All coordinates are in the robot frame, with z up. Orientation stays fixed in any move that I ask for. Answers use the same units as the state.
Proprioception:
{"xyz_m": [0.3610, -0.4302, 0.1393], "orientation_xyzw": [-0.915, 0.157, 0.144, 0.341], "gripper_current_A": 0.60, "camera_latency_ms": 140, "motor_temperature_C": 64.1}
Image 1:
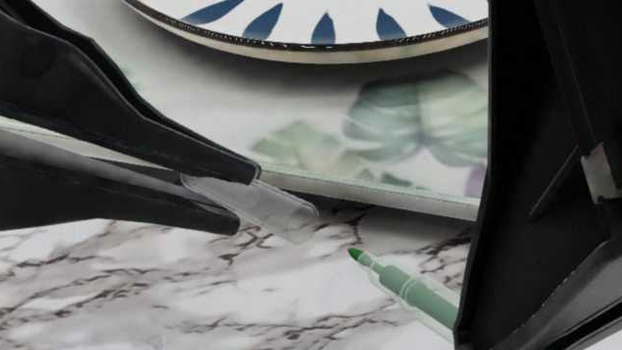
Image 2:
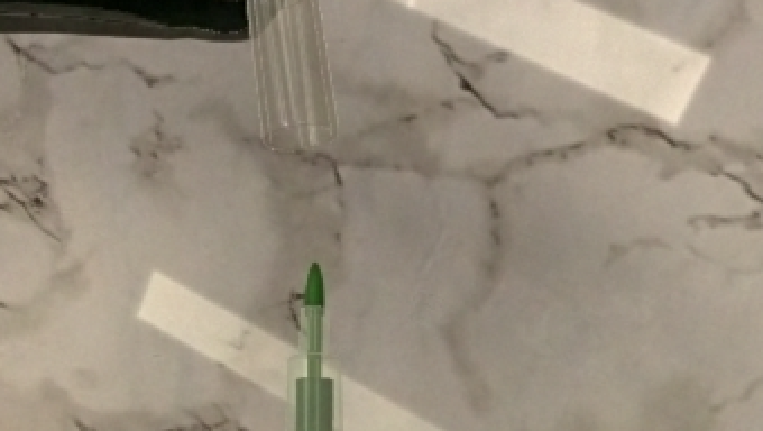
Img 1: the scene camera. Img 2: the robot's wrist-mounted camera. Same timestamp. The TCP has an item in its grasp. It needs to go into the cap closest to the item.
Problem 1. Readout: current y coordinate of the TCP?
-0.4302
